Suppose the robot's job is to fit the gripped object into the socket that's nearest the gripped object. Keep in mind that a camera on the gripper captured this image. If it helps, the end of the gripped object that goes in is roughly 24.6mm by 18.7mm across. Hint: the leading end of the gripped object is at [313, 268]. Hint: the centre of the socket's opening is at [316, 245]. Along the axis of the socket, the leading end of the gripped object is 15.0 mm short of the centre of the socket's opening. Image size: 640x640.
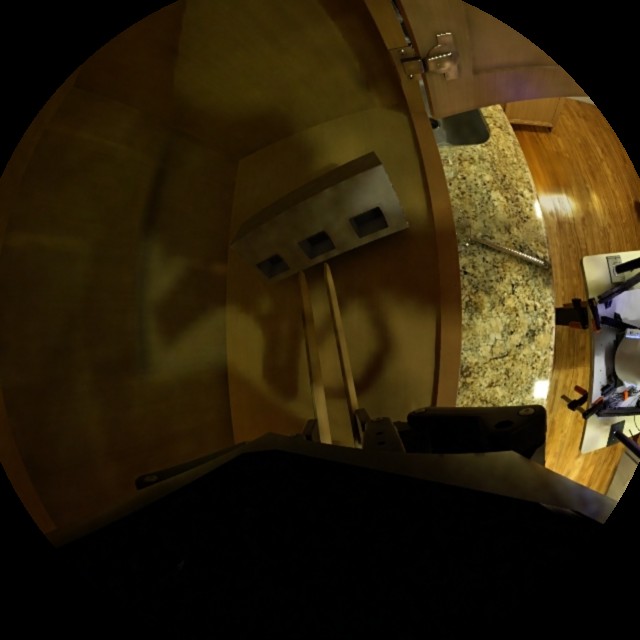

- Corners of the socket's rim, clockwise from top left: [296, 243], [324, 229], [336, 248], [309, 259]
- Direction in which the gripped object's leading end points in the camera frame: [-0.14, -0.88, 0.45]
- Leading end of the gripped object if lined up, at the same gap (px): [315, 256]
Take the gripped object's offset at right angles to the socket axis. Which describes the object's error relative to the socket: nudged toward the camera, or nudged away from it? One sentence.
It's nudged away from the camera.
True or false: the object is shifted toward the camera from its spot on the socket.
False
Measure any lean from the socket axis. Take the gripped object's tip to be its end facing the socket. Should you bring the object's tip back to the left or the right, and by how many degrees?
The right, 11.8°
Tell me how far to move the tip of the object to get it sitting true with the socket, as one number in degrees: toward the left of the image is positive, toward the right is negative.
-11.8°
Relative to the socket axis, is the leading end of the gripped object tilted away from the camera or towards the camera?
Towards
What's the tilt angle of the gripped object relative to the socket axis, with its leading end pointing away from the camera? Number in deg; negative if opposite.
-9.4
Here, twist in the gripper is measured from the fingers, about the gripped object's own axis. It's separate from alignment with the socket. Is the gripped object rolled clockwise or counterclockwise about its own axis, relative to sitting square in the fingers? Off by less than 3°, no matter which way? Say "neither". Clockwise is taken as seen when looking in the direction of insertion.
Counterclockwise
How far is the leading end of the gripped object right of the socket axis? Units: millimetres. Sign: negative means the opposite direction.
-0.3
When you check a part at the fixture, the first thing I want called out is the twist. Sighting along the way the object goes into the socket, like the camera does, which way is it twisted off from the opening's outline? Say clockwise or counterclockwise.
clockwise
